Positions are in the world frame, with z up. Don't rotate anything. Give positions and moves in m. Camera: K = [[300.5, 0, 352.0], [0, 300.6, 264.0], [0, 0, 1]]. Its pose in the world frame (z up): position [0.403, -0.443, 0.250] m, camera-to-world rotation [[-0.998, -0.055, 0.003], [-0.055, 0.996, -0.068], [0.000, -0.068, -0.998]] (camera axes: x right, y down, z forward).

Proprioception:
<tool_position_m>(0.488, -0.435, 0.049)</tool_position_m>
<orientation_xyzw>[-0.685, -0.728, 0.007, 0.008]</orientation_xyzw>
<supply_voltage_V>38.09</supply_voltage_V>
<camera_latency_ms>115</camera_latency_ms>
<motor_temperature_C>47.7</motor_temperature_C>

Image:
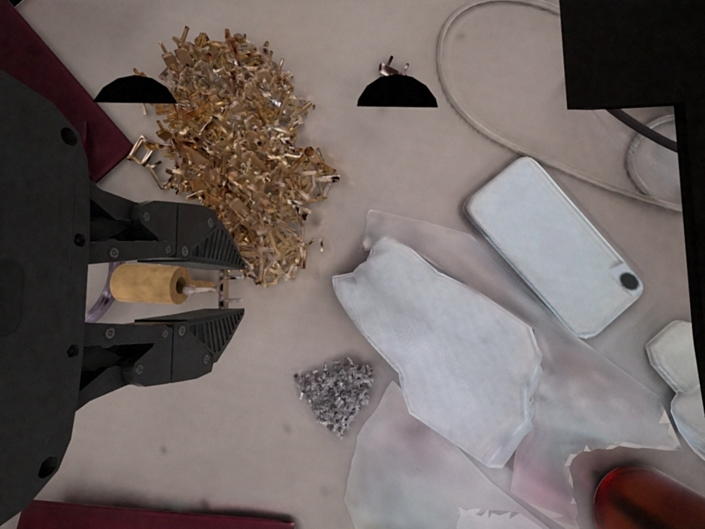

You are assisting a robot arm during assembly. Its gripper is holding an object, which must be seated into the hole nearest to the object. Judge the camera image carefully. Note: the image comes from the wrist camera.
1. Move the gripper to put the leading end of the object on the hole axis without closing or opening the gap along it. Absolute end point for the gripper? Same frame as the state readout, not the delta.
(0.488, -0.438, 0.049)
